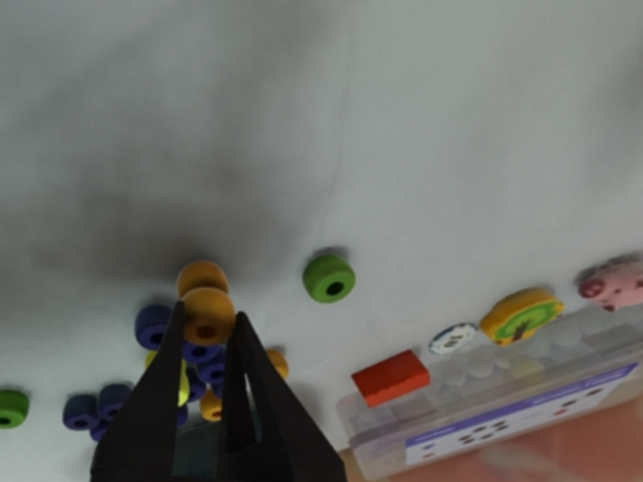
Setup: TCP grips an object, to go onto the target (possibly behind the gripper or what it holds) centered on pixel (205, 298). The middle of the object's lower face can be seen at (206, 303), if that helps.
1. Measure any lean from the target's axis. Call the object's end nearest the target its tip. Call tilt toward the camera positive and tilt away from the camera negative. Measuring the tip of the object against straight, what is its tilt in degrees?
+4°
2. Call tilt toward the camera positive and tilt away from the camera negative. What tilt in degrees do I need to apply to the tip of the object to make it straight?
-4°
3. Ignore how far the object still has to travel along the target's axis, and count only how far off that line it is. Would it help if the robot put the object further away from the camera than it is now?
Yes
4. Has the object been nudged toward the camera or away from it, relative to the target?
Toward it
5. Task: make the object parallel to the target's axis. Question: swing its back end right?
yes
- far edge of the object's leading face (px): (210, 318)
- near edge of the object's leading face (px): (202, 285)
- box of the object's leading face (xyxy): [181, 285, 231, 318]
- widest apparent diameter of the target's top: 46 px
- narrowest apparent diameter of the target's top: 34 px
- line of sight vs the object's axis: 49°
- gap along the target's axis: 0.83 cm
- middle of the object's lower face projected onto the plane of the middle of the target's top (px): (204, 292)
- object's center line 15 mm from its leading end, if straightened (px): (211, 324)
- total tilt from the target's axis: 11°
